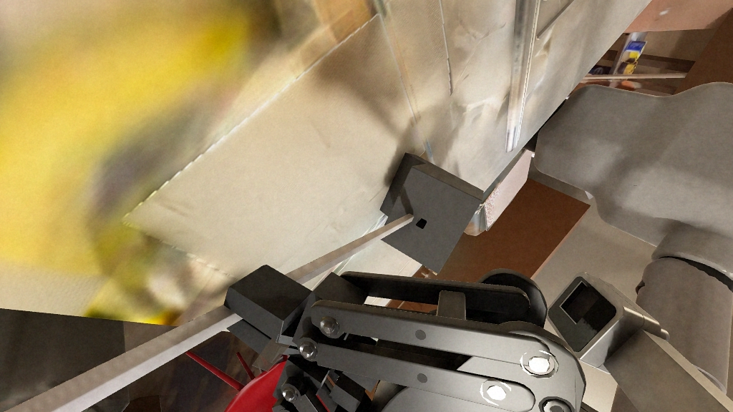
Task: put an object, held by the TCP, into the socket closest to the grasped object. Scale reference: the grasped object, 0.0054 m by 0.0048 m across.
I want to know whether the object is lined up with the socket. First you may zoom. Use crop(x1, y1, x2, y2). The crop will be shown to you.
crop(350, 180, 450, 280)
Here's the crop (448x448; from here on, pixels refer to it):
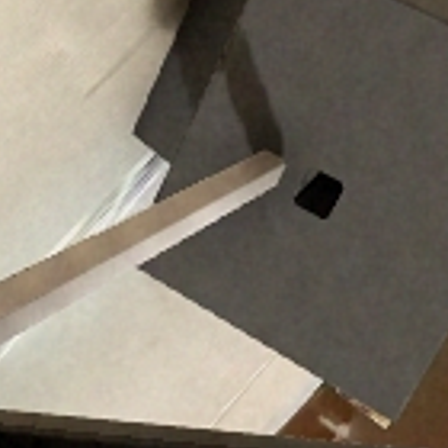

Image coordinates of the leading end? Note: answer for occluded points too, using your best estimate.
(268, 168)

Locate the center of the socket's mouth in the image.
(318, 193)

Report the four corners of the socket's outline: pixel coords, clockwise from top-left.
(309, 164), (346, 184), (326, 222), (290, 202)

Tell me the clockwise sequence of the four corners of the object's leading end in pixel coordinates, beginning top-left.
(263, 148), (287, 162), (274, 188), (250, 174)

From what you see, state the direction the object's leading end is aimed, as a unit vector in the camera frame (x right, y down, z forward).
[0.49, -0.15, 0.86]

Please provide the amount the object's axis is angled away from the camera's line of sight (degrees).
23.1°

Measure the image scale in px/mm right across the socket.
5.7

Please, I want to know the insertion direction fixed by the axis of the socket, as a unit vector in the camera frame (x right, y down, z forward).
[0.42, -0.18, 0.89]

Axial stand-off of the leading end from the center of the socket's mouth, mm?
3.1 mm

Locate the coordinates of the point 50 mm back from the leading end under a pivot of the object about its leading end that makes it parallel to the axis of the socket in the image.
(171, 248)

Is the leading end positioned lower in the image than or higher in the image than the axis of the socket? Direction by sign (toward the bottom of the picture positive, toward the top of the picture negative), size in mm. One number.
-4.4

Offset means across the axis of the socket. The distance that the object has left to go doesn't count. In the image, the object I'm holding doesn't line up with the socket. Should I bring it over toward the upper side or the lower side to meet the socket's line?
lower

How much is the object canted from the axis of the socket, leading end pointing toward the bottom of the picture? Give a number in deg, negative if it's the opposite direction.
1.4

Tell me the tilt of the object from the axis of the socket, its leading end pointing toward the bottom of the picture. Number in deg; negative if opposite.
1.4

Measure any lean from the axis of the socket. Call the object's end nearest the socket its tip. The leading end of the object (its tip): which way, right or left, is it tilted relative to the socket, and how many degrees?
Right, 4.8°

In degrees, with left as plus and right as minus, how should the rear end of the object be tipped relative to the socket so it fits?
-4.8°

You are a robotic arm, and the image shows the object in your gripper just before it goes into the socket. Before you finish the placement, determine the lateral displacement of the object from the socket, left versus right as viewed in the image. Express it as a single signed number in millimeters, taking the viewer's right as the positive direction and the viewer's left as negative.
-8.2 mm
